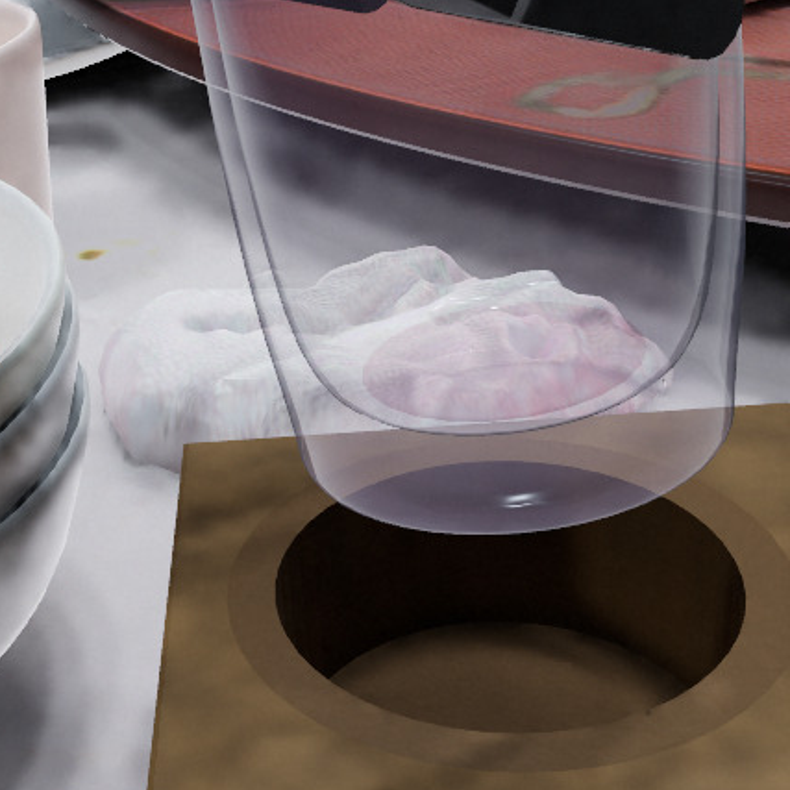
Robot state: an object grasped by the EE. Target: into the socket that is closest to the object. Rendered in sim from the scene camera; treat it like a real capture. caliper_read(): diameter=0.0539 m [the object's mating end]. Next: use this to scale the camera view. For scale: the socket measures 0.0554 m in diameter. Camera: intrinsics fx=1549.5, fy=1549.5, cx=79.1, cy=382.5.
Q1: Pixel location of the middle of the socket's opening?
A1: (500, 580)
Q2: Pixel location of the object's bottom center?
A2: (509, 430)
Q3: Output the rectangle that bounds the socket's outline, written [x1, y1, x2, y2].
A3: [274, 461, 745, 732]
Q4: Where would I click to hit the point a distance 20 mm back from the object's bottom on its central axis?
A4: (490, 274)
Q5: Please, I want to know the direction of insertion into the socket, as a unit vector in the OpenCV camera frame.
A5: [0.15, 0.87, 0.47]
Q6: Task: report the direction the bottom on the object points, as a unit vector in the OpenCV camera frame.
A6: [0.22, 0.89, 0.39]
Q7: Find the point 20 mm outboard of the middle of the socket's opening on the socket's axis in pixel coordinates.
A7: (497, 441)
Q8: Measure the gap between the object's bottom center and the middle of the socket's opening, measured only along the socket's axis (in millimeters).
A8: 20.0 mm
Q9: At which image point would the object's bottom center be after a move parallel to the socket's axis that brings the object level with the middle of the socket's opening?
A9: (512, 569)
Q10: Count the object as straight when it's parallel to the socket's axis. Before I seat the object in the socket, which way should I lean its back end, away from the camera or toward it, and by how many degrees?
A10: Toward the camera, by 3 degrees.
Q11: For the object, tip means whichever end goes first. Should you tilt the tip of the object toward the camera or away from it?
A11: away
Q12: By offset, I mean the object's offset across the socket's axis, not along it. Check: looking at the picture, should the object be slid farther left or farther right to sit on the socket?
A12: Farther left
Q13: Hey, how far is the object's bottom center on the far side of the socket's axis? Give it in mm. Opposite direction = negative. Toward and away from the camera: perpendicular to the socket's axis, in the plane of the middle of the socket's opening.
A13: 2.3
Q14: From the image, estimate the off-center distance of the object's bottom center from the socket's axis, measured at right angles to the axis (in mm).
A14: 2.7 mm
